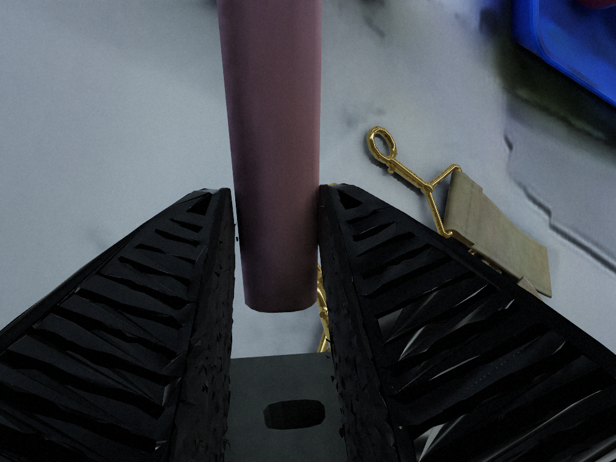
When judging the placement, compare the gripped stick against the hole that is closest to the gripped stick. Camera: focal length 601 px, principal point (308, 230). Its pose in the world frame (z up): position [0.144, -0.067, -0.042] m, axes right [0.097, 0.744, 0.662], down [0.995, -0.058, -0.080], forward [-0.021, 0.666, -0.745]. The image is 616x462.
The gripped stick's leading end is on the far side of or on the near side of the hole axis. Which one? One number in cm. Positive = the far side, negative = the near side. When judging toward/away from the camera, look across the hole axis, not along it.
+0.07

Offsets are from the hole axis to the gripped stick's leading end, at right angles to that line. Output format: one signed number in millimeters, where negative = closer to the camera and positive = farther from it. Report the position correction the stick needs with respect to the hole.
-0.7

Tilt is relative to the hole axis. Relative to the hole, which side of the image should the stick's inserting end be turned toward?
Right

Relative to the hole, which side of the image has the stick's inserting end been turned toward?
Left

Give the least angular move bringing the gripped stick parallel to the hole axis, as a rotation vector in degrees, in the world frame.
[2, 0, 3]

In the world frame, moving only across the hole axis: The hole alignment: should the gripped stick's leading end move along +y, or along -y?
-y

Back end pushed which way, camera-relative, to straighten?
Toward the camera.

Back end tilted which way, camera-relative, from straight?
Away from the camera.

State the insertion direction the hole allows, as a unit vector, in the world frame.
[0.73, 0.45, -0.52]
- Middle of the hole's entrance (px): (293, 414)
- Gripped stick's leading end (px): (281, 304)
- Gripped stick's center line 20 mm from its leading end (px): (277, 209)
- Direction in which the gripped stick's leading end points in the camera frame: [0.00, 0.77, 0.64]
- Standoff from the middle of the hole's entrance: 3.30 cm
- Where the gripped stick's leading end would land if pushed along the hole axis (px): (295, 410)
